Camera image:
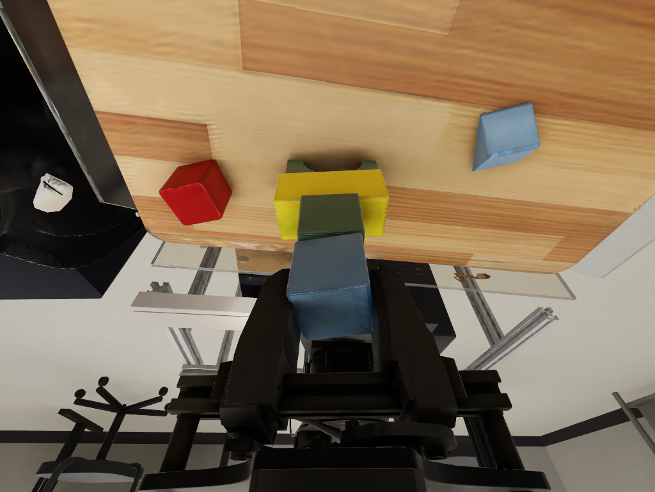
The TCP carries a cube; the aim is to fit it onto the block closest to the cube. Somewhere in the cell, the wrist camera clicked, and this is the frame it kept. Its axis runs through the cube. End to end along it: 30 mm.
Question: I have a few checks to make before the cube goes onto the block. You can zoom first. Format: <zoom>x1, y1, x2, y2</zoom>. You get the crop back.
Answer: <zoom>240, 190, 400, 350</zoom>
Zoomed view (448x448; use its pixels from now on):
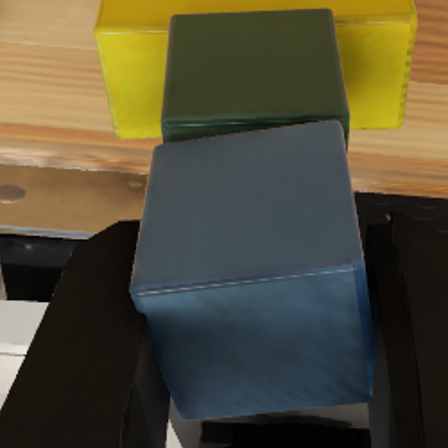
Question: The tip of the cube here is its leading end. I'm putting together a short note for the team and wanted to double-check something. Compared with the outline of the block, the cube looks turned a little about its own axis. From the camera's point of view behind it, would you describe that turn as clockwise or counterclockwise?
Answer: Counterclockwise
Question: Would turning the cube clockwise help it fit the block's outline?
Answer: Yes.
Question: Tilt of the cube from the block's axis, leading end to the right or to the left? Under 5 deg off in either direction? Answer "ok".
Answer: ok
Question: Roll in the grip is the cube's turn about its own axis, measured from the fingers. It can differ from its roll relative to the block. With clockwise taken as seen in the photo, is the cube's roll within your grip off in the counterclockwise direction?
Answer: Yes
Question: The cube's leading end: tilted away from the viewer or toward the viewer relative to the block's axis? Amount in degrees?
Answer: Away, 6 deg
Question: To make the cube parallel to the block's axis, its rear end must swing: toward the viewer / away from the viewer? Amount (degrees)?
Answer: Away, 6 deg
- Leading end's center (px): (260, 200)
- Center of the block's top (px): (257, 186)
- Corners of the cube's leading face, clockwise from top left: (150, 142), (340, 115), (358, 251), (191, 271)
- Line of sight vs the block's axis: 46 deg
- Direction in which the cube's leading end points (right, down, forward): [0.01, -0.62, 0.78]
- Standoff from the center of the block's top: 2.6 mm
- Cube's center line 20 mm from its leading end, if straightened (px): (264, 303)
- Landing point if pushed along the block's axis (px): (259, 188)
